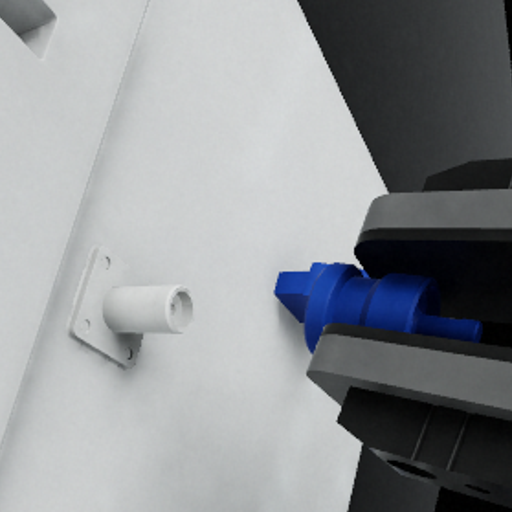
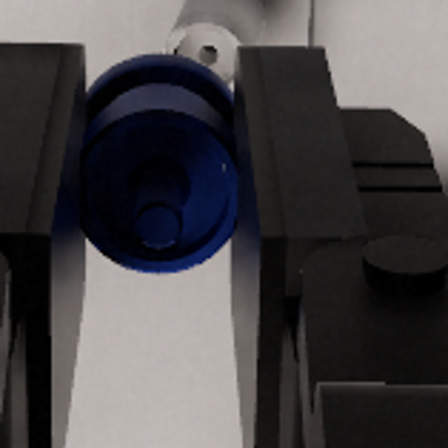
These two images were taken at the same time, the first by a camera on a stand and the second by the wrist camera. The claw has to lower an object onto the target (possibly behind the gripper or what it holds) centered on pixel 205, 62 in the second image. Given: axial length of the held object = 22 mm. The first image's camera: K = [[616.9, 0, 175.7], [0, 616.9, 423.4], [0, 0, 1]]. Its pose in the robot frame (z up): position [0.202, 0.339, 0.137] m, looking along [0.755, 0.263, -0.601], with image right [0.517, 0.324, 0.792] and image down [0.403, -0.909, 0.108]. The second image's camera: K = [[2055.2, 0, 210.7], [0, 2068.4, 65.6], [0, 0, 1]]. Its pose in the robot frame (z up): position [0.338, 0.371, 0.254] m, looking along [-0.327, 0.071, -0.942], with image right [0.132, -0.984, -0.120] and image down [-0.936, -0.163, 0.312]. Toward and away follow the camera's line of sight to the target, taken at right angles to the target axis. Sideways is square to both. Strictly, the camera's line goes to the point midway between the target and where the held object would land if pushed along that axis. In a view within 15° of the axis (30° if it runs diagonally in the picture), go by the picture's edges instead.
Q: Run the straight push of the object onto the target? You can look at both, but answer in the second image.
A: No. Tilt the object's rear end 6 degrees left and 5 degrees farther from the camera, pivoting on its leading end. Shift the object 1 mm right and 2 mm farther from the camera. Then guide it straight on.
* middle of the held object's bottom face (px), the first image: (325, 310)
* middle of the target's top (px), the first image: (182, 309)
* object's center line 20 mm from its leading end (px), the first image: (465, 333)
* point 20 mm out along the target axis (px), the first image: (287, 309)
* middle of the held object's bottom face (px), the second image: (159, 135)
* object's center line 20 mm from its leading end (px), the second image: (158, 218)
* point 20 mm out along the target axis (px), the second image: (176, 136)
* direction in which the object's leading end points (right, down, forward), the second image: [-0.02, -0.27, 0.96]
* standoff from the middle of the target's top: 25 mm
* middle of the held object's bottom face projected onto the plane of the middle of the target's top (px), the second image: (198, 41)
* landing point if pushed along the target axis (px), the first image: (189, 311)

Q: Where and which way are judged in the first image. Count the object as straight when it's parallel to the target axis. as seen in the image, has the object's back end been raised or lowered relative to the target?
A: it's been lowered.

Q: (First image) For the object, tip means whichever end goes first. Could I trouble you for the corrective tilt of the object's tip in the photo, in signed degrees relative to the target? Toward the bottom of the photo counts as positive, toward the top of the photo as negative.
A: +8°
